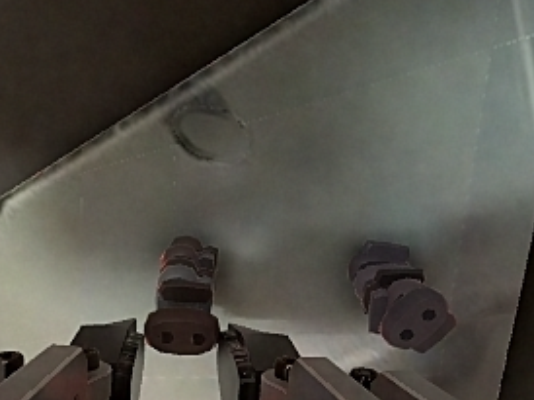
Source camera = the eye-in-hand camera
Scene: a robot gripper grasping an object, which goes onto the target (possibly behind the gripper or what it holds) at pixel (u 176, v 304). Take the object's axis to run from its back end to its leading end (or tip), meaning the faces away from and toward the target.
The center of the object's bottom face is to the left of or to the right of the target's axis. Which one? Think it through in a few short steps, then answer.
Leading end at (182, 323), target at (176, 304)
Gap along the axis ≈ 9.6 mm
Pushed straight on, it lands at (182, 305)
Its miss has a component of 6.1 px right
Scale that way ≈ 3.22 px/mm
Offset = 6.1 / 3.22 = 1.9 mm
So: Right
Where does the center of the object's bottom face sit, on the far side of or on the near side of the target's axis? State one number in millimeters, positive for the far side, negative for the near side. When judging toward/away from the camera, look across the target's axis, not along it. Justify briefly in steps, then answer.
Leading end at (182, 323), target at (176, 304)
Gap along the axis ≈ 9.6 mm
Pushed straight on, it lands at (182, 305)
Its miss has a component of 0.7 px to the far side
Scale that way ≈ 2.74 px/mm
Offset = 0.7 / 2.74 = 0.3 mm
So: 0.3
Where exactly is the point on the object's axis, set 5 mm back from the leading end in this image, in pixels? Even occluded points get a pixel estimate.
(182, 333)
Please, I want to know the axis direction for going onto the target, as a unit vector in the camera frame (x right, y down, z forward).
[0.01, -0.40, 0.91]
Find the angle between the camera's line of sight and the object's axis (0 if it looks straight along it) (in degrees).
37
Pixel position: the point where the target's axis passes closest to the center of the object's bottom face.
(175, 322)
